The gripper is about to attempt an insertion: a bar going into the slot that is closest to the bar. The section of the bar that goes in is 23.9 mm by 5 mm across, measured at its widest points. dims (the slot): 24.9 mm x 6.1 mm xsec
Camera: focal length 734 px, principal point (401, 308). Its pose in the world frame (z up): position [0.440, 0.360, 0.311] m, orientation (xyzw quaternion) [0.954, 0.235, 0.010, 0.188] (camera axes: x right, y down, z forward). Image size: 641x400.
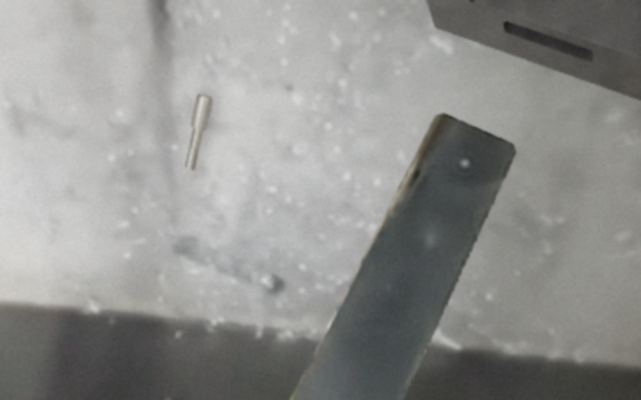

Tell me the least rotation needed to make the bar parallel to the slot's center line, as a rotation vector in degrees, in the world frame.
[1, 0, -1]
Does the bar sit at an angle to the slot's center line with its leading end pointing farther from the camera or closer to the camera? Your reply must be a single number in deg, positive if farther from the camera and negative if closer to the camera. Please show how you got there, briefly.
If it were straight, the bar would be seen about 72° from end-on
It's seen about 71° from end-on
Its back end leans 72 - 71 = 1° closer to the camera, so its leading end points farther from the camera
Final answer: 1
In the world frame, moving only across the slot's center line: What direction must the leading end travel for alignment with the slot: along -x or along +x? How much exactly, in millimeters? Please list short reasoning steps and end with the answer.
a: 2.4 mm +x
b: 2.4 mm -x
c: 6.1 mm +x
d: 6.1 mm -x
Move right ≈ 6.2 mm, along [0.99, 0.04, 0.10]
Move farther from the camera ≈ -0.3 mm, along [0.11, -0.40, -0.91]
x: 6.2 × 0.99 + -0.3 × 0.11 = 6.1 mm
Final answer: c
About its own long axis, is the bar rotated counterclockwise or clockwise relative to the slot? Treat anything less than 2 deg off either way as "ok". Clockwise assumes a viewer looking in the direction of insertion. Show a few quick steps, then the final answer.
Across its leading end, its midline runs from (438, 112) to (517, 145)
Matched to the slot, that would run from (438, 114) to (517, 143)
So it's rolled about 7° clockwise
Final answer: Clockwise
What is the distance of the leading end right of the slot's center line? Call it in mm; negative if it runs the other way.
-6.2
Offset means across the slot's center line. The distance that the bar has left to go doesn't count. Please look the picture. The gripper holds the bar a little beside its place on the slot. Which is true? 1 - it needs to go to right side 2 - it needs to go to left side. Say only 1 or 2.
1
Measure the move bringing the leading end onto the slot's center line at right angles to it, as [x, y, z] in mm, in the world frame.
[6.1, 0.4, 0.9]
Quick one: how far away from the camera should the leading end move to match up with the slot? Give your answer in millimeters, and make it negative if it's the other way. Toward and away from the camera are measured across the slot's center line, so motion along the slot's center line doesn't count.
-0.3
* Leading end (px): (477, 129)
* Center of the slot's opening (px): (547, 41)
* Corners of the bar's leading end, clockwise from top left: (437, 108), (518, 142), (517, 149), (438, 116)
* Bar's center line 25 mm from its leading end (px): (436, 216)
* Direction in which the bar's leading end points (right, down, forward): [0.43, -0.90, 0.07]
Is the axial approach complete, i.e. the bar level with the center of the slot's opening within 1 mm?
No
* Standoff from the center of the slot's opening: 28.7 mm
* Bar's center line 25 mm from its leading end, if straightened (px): (434, 215)
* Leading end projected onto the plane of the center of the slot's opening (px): (525, 31)
